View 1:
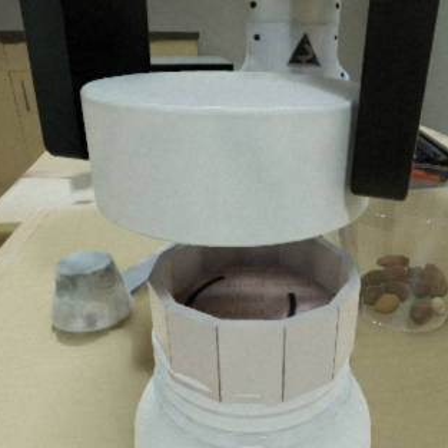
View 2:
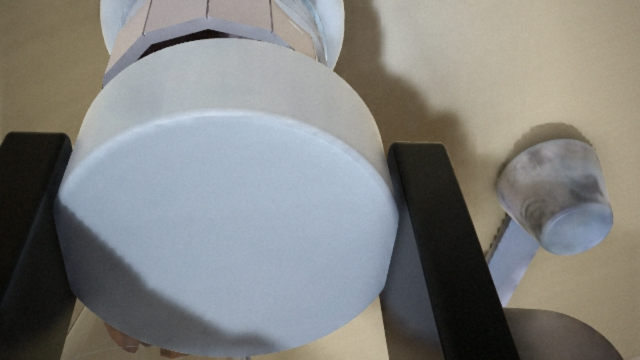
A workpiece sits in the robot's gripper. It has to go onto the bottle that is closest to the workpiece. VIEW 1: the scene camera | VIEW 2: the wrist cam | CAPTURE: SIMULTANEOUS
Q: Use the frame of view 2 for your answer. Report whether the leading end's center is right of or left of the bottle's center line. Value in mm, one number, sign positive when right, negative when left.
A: +3.0
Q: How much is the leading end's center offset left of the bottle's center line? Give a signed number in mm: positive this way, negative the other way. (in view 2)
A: -3.0
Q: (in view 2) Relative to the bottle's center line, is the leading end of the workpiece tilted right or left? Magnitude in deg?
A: right, 1.1 degrees
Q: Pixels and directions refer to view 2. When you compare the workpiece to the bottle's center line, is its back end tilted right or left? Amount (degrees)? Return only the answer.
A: left, 1.1 degrees
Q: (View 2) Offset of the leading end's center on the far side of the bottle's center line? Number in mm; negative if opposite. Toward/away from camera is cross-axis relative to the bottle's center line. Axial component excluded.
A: -1.6
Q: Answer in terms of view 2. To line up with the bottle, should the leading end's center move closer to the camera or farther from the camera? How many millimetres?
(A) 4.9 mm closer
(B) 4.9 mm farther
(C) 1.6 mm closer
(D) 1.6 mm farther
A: D
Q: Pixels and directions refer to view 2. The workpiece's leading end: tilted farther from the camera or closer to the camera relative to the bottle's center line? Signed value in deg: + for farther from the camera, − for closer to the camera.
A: +0.1
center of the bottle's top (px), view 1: (255, 266)
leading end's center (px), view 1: (234, 189)
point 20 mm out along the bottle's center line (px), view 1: (254, 159)
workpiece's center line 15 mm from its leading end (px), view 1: (233, 96)
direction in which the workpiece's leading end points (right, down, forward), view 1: [-0.02, 0.90, 0.43]
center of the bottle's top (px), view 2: (216, 124)
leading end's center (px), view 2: (234, 174)
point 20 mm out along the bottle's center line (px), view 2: (212, 204)
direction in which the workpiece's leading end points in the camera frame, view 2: [-0.08, -0.63, 0.77]
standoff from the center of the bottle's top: 14.9 mm
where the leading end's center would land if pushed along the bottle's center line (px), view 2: (235, 117)
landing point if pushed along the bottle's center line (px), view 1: (236, 267)
